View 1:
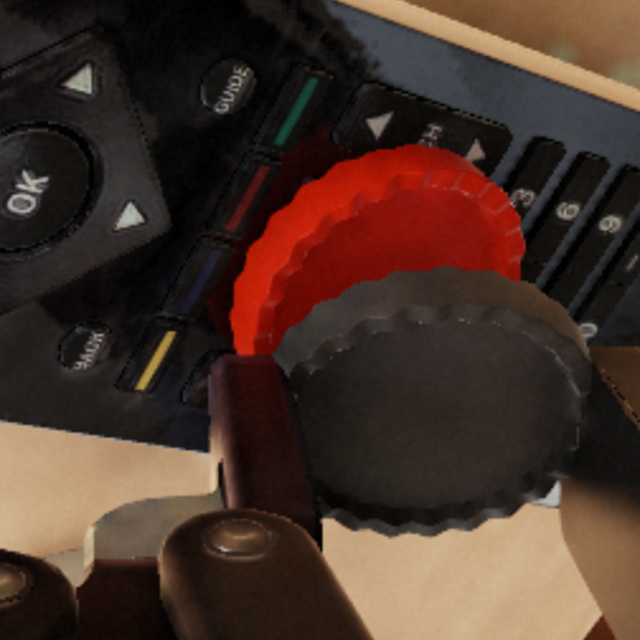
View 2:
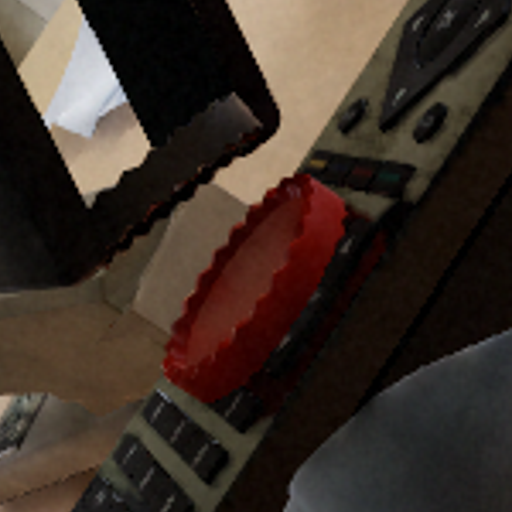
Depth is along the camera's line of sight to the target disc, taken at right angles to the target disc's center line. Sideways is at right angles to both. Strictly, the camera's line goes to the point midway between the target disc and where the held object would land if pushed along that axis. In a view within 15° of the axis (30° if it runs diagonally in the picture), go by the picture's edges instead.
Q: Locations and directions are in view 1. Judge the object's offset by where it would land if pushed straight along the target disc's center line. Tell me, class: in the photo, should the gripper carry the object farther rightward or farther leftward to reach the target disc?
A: It should carry it farther rightward.
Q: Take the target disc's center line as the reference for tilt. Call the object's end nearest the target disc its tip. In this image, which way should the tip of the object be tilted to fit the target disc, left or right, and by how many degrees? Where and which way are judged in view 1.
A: Left, 21 degrees
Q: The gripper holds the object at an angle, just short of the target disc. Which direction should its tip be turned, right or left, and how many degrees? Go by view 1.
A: Left, 21 degrees
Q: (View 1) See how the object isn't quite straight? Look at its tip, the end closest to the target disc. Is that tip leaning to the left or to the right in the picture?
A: Right
